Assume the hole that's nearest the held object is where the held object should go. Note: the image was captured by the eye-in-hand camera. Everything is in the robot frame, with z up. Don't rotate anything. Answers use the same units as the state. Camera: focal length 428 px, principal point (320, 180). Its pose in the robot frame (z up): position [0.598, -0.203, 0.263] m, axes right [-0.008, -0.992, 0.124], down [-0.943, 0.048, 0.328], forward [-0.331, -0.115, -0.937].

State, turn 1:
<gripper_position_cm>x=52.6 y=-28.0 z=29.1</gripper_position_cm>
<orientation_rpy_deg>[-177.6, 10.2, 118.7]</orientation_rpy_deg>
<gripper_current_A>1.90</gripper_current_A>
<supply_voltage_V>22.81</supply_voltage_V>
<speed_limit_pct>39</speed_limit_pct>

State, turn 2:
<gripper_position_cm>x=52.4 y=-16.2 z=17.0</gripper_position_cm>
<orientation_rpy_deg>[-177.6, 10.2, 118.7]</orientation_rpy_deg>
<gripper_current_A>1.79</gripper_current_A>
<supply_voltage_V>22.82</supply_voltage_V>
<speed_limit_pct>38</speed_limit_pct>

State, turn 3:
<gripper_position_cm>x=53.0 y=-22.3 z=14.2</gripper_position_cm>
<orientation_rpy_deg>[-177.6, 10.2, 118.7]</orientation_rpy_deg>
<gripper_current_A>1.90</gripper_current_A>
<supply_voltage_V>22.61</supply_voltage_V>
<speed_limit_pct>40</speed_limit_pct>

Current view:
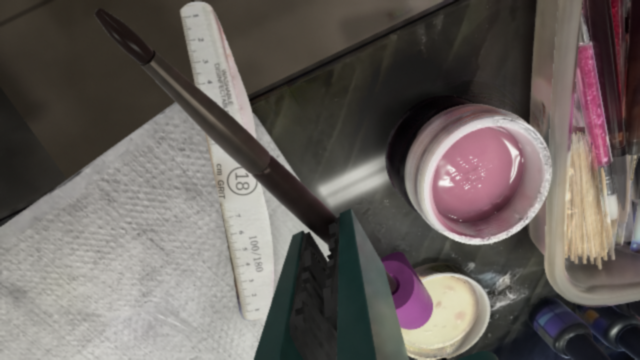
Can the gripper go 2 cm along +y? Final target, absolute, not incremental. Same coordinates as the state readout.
x=53.0 y=-20.3 z=14.2
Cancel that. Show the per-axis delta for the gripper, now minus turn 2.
x=0.6 y=-6.1 z=-2.8
